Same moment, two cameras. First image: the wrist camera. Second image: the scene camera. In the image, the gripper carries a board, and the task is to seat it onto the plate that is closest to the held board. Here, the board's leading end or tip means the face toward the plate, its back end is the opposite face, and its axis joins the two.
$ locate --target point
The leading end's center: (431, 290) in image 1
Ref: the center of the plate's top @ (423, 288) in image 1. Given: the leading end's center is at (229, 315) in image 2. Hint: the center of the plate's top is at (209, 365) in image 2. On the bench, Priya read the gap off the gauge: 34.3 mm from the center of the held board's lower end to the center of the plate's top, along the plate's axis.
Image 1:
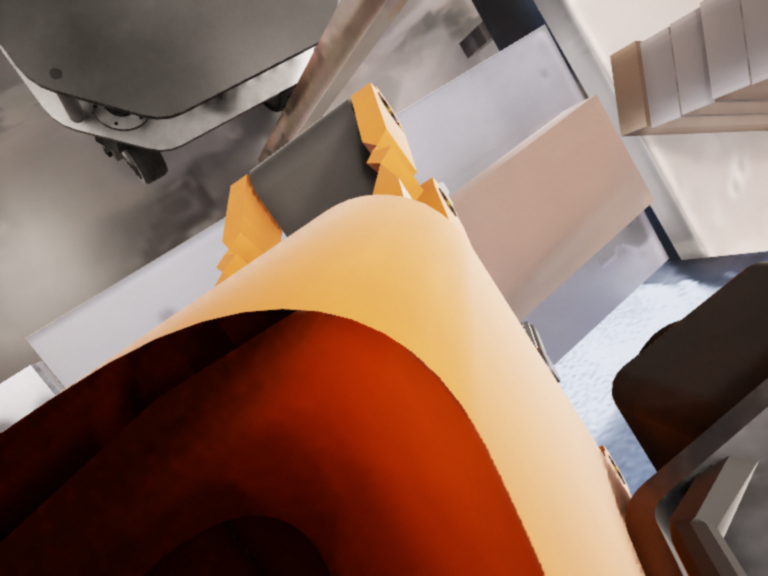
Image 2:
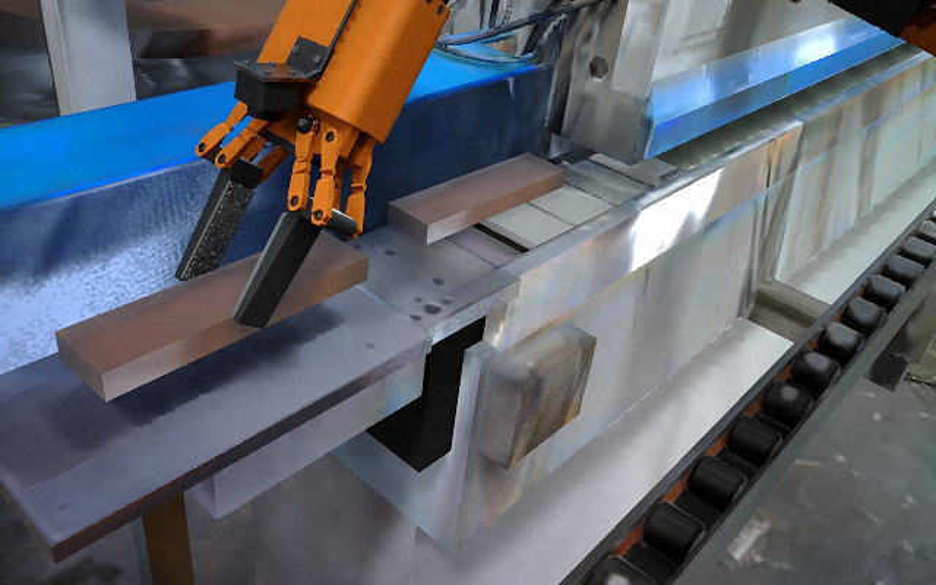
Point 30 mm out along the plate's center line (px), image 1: (459, 285)
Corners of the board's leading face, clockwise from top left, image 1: (165, 406), (563, 111), (618, 208), (260, 523)
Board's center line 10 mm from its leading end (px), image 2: (228, 301)
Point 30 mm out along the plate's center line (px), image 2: (205, 324)
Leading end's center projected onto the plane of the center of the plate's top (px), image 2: (232, 361)
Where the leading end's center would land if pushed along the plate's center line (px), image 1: (393, 293)

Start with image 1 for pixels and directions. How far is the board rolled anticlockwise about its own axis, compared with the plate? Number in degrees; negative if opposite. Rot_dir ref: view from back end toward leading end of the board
1

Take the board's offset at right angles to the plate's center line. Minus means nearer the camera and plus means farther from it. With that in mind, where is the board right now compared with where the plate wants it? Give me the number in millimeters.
-14 mm

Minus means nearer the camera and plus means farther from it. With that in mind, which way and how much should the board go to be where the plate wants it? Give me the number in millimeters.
+14 mm

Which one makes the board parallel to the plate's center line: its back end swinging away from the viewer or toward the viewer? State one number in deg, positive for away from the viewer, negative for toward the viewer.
0

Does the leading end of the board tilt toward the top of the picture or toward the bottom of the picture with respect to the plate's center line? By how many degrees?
0°
